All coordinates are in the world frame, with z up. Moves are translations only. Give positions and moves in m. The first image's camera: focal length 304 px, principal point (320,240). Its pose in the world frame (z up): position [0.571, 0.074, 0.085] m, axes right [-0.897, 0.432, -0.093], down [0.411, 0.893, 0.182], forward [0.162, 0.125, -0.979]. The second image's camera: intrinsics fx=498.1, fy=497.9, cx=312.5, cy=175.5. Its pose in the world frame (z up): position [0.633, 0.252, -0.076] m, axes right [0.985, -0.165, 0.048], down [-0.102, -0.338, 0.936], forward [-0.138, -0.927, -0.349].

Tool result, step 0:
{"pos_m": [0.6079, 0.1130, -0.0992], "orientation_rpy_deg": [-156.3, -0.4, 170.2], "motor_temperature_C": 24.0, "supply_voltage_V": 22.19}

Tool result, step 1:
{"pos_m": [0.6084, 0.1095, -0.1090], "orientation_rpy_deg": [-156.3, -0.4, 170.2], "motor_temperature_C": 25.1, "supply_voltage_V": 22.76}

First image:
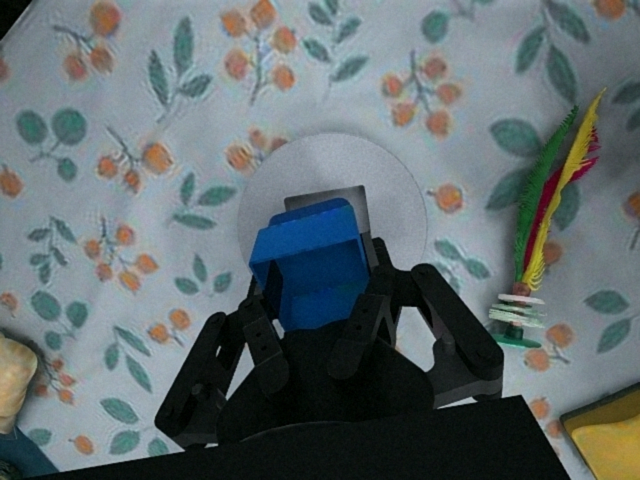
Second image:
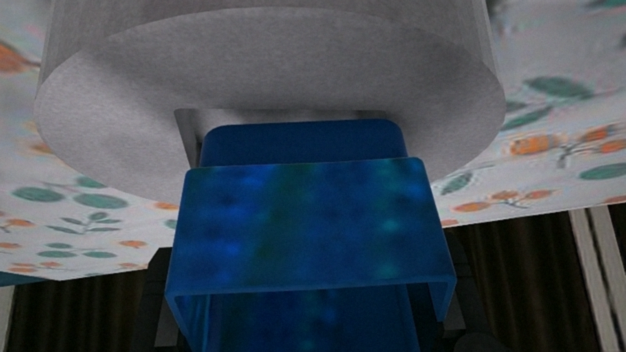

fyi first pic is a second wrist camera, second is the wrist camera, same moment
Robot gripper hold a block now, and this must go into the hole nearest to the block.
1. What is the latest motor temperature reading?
25.1 C
